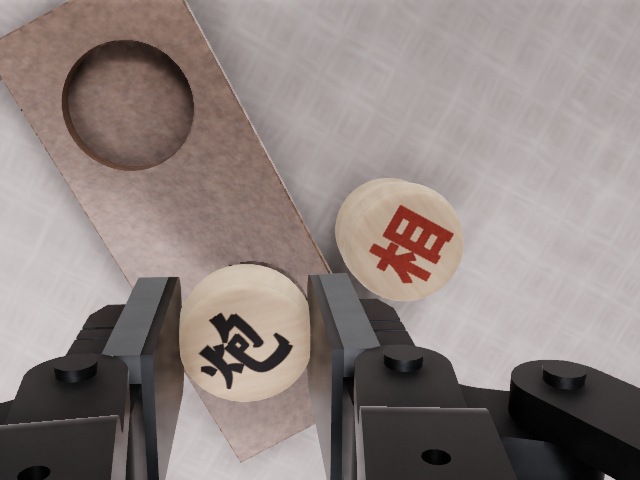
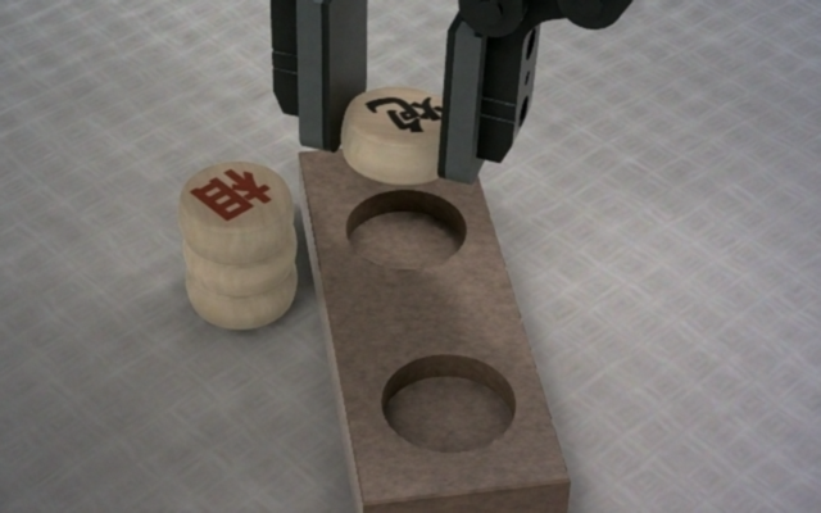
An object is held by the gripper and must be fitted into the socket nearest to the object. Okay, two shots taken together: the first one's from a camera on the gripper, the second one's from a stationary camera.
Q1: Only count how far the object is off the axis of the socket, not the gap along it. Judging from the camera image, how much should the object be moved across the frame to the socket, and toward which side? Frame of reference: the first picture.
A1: 1.1 mm toward the right
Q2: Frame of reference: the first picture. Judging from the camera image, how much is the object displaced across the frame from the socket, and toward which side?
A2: 1.1 mm toward the left
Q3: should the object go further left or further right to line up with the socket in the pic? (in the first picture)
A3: further right
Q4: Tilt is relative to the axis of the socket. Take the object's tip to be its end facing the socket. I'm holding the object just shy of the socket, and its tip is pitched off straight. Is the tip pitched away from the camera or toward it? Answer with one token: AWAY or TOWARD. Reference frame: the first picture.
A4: TOWARD
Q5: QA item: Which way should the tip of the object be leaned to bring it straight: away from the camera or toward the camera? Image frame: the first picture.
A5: The tip should be leaned 8° away from the camera.
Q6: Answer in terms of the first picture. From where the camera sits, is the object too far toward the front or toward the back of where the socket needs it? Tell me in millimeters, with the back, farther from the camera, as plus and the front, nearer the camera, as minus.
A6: -10.2 mm
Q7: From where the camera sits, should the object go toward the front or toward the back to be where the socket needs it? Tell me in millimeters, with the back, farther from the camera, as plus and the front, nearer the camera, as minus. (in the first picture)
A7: +10.2 mm
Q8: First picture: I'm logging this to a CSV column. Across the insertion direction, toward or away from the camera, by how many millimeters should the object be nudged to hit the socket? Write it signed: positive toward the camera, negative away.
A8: -10.2
